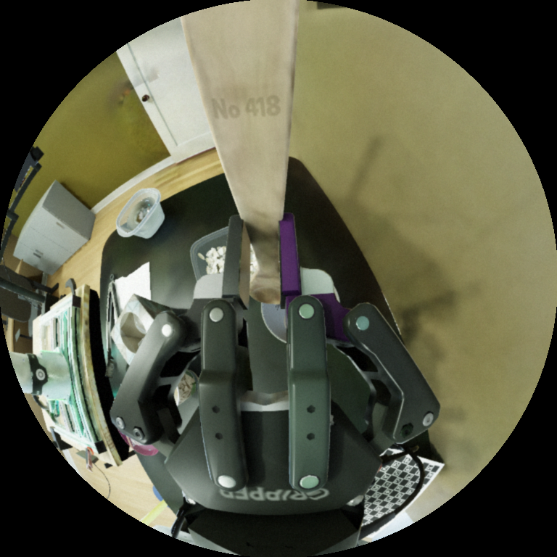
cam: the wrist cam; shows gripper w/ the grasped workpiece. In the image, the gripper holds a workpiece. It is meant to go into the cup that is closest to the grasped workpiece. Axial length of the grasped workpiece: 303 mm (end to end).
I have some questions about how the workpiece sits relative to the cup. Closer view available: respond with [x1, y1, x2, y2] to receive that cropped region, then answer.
[180, 220, 370, 410]
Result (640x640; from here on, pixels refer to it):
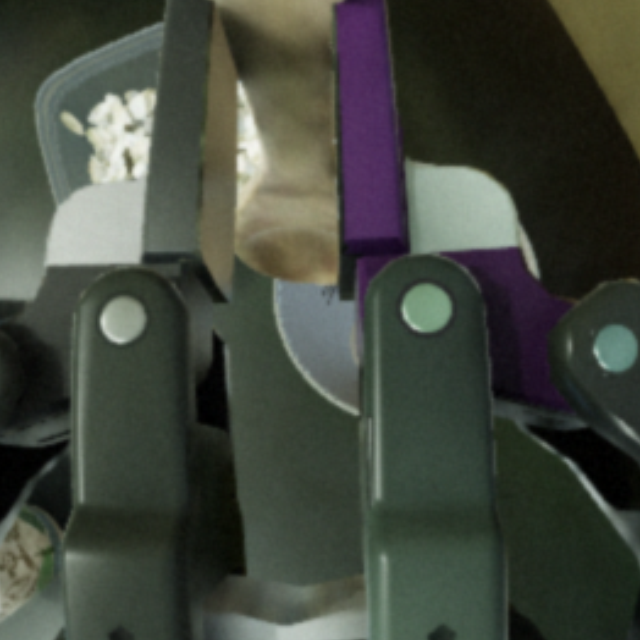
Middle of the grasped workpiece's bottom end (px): (310, 276)
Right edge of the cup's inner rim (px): (536, 284)
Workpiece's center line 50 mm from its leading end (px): (305, 242)
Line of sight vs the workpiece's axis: 11 degrees
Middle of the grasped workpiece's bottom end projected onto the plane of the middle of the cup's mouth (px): (311, 277)
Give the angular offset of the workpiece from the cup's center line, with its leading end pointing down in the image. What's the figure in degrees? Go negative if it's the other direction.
-1
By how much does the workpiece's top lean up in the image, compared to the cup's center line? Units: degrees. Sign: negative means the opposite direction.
-1
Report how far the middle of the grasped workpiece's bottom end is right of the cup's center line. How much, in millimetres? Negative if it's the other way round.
-35
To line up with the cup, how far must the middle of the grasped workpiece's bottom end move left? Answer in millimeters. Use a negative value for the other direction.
-35
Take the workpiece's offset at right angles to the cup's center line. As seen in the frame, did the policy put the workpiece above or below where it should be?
Above
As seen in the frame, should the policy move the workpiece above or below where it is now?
Below
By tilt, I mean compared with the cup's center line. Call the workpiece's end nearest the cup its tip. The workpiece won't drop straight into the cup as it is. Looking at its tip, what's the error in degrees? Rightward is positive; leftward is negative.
-4°
